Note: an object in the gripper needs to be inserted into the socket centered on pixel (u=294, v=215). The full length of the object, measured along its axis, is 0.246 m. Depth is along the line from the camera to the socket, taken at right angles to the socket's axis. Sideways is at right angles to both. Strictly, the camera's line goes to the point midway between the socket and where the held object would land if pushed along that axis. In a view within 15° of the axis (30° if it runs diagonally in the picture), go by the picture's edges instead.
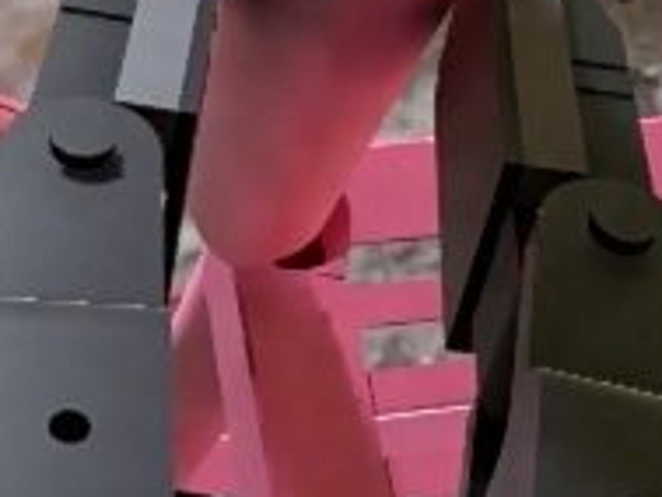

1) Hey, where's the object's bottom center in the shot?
(247, 218)
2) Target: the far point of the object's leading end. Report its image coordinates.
(270, 176)
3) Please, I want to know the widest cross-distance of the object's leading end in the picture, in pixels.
101
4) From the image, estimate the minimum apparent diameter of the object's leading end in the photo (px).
97
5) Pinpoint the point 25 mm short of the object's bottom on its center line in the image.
(258, 186)
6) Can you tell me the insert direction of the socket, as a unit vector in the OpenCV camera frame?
[-0.15, 0.41, 0.90]
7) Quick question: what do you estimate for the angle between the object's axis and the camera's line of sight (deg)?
13
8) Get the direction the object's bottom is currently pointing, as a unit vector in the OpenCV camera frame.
[-0.05, 0.28, 0.96]
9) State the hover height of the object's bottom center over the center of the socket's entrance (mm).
4
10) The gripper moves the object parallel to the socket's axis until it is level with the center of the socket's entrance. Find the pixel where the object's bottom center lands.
(242, 227)
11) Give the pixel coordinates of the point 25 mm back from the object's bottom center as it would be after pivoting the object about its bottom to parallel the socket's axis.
(273, 165)
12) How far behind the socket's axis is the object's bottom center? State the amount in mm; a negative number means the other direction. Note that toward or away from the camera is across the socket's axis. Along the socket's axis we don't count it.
-7
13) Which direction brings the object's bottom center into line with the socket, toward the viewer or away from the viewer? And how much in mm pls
7 mm away
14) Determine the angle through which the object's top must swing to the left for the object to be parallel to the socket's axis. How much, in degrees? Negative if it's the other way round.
-1
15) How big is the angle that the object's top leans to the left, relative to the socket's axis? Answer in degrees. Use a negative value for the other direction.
+1
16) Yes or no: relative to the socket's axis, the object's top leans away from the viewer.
no
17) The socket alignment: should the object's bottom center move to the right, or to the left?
right
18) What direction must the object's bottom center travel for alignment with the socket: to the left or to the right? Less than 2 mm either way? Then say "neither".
right
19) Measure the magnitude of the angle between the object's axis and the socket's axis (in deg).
10
